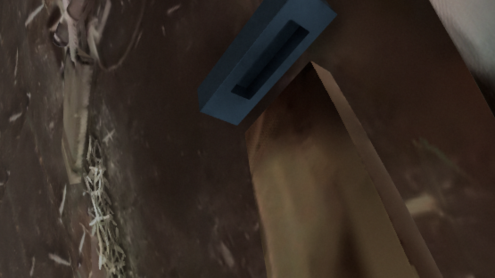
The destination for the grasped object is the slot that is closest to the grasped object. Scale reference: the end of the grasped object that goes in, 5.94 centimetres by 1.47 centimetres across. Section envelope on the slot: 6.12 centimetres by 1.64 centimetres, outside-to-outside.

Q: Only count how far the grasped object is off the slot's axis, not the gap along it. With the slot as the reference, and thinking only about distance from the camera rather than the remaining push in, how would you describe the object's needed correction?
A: Closer to the camera
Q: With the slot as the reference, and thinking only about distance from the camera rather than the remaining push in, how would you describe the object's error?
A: Further from the camera than the target
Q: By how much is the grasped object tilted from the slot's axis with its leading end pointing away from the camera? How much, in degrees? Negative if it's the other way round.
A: 5
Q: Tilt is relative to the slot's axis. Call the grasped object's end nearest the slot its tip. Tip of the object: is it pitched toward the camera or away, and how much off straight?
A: Away, 5°
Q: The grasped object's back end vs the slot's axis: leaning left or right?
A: Left
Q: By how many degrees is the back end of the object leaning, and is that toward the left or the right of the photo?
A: 4°, toward the left.
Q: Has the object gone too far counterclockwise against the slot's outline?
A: Yes
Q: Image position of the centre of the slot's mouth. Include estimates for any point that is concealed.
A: [267, 63]
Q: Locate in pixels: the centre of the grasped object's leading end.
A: [283, 103]
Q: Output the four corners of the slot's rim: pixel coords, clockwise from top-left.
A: [290, 18], [309, 32], [249, 100], [229, 91]
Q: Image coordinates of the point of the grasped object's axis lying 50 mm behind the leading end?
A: [303, 176]
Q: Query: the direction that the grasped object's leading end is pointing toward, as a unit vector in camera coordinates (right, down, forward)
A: [-0.13, -0.66, 0.74]
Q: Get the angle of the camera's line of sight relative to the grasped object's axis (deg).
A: 40 deg
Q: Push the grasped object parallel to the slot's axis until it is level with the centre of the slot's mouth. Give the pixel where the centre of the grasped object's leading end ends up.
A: [269, 66]
